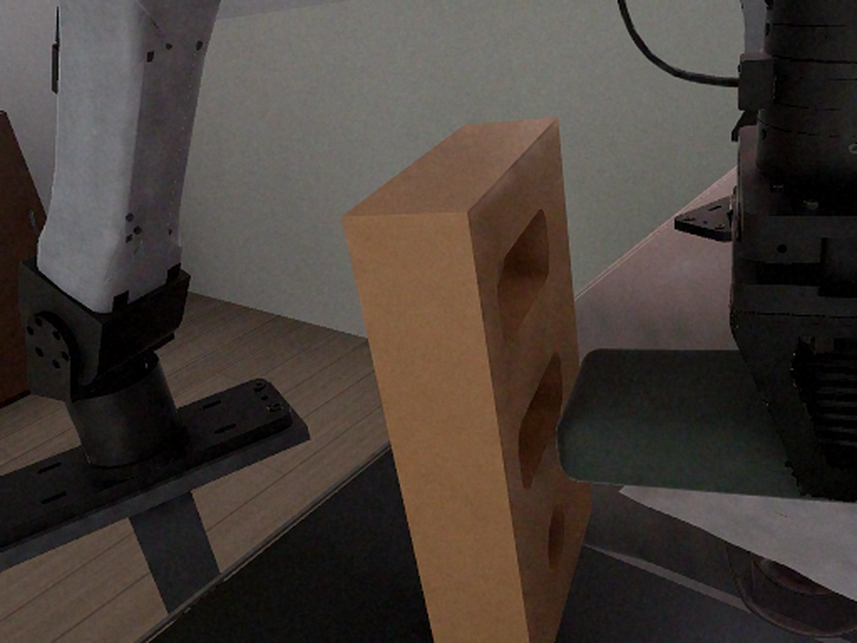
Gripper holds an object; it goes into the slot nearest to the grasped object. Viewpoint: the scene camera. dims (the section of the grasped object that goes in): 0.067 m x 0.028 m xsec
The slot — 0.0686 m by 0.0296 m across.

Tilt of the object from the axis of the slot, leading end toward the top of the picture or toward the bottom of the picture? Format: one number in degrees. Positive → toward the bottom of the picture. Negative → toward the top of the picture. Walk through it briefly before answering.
Leading end at (570, 409)
50 mm back along its center line: (702, 415)
If it were straight, that would be at (702, 418)
The difference has a component of 3.2 px toward the top of the picture
At about 2.69 px/mm, that's 3.2 / 2.69 = 1.2 mm
Its rear end leans asin(1.2 / 50) = 1° that way, so its leading end points toward the bottom of the picture
=> 1
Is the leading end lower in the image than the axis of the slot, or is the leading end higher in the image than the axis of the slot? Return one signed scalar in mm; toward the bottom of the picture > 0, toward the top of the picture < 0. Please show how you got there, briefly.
Leading end at (570, 409), slot at (542, 415)
Gap along the axis ≈ 9.9 mm
Pushed straight in, it lands at (546, 408)
Its miss has a component of 7.8 px toward the top of the picture
Scale that way ≈ 2.5 px/mm
Offset = 7.8 / 2.5 = 3.1 mm
=> -3.1
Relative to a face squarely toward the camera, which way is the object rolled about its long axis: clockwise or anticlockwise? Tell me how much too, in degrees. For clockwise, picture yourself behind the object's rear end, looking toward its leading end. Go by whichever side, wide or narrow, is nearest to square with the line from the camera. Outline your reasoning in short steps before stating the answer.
Across its leading end, its midline runs from (567, 388) to (572, 430)
Square to the camera, that would run from (570, 385) to (569, 434)
So it's rolled about 33° anticlockwise
=> Anticlockwise, 33°
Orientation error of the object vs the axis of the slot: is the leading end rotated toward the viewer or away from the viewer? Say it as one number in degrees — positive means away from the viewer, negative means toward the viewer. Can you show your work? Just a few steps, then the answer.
If it were straight, the object would be seen about 78° from end-on
It's seen about 77° from end-on
Its rear end leans 78 - 77 = 1° toward the viewer, so its leading end points away from the viewer
=> 1
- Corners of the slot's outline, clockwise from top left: (558, 342), (564, 401), (524, 500), (515, 434)
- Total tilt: 1°
